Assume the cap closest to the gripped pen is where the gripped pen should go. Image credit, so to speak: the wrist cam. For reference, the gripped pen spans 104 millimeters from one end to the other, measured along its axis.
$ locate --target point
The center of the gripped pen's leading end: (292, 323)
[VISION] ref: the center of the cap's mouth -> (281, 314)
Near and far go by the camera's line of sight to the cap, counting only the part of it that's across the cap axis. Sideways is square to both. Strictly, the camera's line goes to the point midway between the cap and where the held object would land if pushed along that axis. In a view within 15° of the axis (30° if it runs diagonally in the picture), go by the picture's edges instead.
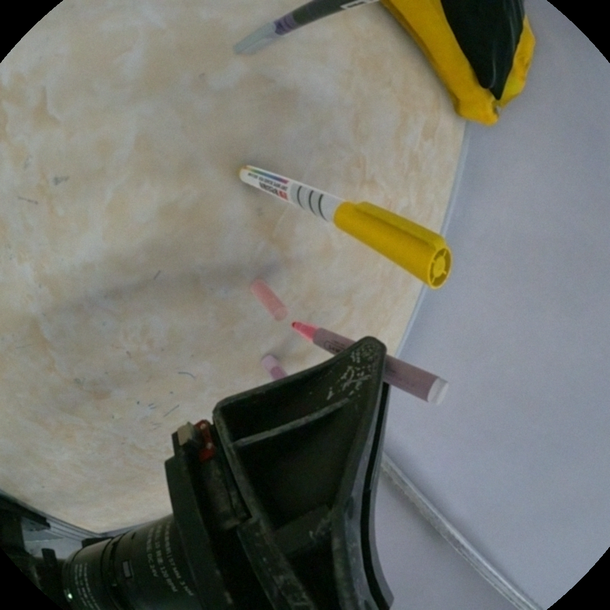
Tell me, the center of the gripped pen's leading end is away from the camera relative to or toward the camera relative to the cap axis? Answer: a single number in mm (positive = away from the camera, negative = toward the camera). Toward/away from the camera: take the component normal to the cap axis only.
-3.9
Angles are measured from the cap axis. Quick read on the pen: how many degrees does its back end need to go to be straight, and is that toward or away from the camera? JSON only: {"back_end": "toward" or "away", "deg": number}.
{"back_end": "away", "deg": 11}
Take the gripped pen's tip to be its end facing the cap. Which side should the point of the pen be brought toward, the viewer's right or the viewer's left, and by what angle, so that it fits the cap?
The viewer's right, 15°
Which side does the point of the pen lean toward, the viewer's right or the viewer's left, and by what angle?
The viewer's left, 15°
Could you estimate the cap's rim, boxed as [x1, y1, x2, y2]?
[274, 308, 288, 320]
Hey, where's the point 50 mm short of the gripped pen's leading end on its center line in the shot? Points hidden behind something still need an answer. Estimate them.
(349, 351)
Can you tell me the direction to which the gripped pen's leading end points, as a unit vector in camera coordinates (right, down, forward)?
[-0.63, -0.24, 0.74]
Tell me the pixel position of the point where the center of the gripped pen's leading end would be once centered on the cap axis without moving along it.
(292, 327)
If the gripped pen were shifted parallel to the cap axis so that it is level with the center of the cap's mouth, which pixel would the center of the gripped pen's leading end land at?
(280, 310)
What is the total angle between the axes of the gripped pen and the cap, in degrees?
19°
